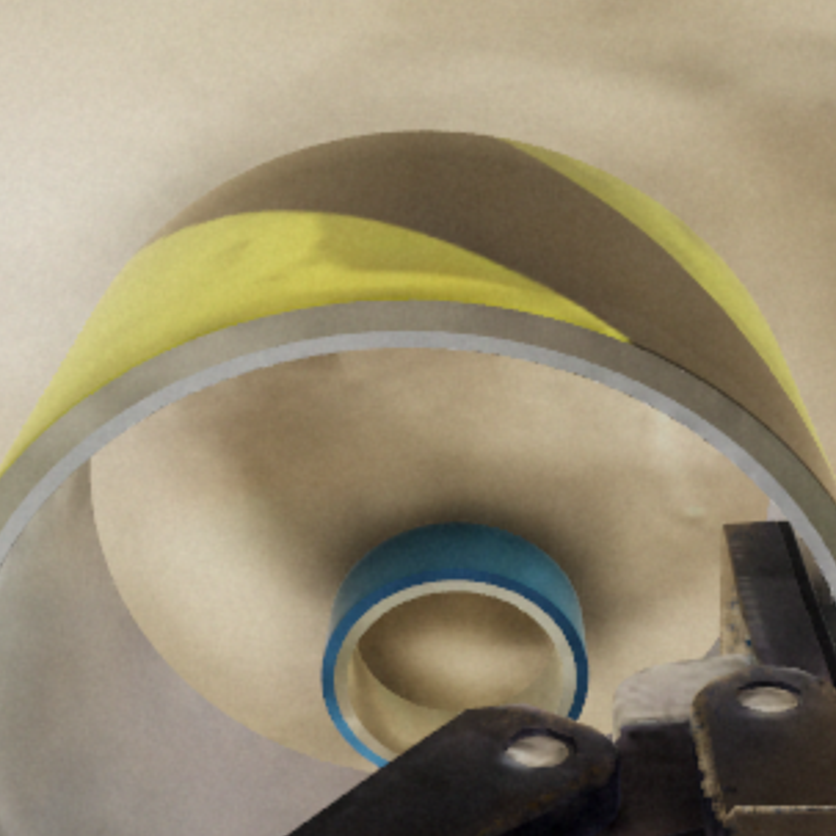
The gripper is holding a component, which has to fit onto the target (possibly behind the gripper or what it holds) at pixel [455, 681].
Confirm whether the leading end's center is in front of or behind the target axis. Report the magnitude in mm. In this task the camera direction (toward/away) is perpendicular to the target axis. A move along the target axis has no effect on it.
in front, 31.2 mm

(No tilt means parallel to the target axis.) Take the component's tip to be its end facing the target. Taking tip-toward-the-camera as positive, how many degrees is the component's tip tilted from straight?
-3 degrees

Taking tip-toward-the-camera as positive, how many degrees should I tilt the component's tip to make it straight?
3 degrees
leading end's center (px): x=434, y=498
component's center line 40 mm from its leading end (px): x=422, y=686
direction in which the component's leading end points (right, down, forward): [-0.05, -0.43, 0.90]
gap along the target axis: 7.2 mm
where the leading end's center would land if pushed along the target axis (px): x=435, y=468
